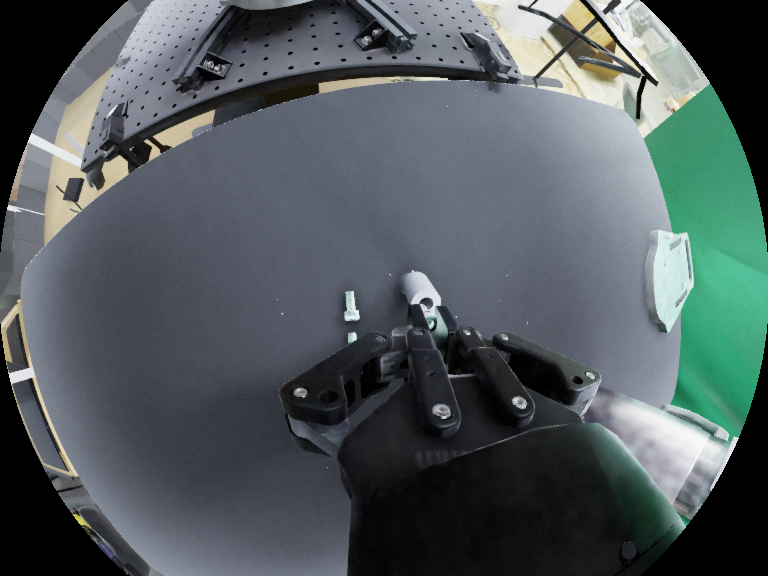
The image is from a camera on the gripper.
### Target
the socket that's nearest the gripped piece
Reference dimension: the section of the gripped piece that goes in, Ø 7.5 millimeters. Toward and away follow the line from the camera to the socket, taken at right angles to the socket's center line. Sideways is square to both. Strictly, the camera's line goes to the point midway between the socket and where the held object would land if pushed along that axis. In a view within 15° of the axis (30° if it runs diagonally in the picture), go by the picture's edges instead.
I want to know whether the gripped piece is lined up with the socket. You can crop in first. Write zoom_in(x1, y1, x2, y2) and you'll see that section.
zoom_in(380, 270, 480, 370)
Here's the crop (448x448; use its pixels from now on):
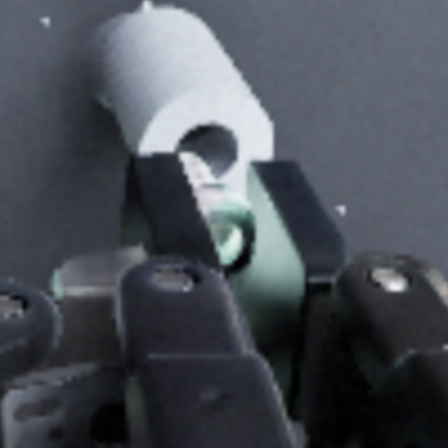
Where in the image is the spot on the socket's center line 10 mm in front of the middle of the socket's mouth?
[223, 183]
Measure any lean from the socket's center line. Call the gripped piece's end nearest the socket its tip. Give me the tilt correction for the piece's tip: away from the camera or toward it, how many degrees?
Toward the camera, 5°
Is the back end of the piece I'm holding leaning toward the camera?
Yes.
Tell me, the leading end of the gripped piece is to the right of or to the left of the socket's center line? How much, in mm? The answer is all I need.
Left, 4.9 mm
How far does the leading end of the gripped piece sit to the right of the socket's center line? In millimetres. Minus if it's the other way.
-4.9
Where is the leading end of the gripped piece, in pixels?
[183, 175]
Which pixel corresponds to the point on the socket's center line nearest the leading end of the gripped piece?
[212, 162]
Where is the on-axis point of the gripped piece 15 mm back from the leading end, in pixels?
[204, 216]
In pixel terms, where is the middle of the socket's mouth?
[207, 152]
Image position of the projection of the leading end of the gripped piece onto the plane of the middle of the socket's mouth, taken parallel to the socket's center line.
[178, 165]
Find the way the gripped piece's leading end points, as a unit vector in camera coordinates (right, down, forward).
[-0.08, -0.32, 0.94]
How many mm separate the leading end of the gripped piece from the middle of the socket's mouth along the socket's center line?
3.3 mm
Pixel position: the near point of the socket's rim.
[193, 126]
